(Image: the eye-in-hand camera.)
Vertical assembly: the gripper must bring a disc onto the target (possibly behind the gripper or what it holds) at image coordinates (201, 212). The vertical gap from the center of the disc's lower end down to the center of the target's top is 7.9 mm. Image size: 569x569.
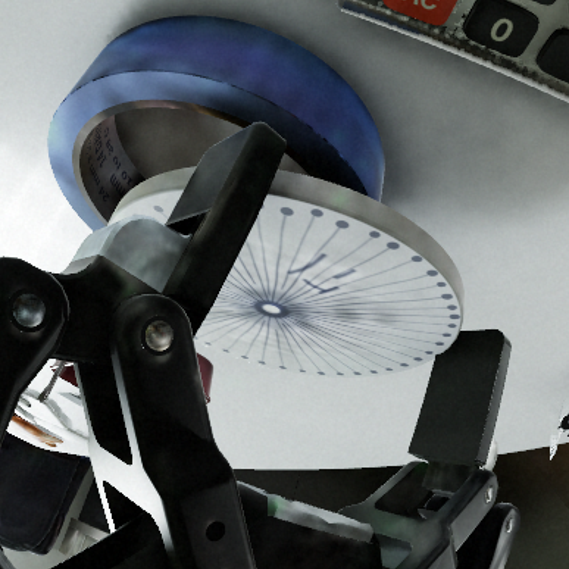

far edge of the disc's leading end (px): [250, 343]
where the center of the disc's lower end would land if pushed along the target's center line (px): [288, 262]
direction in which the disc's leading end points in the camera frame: [0.27, -0.71, 0.65]
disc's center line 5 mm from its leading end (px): [277, 299]
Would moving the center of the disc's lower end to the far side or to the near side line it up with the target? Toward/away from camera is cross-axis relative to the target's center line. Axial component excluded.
near side
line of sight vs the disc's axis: 62°
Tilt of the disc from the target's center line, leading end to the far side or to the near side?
near side
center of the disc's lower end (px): [282, 284]
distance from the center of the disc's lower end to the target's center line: 29.7 mm
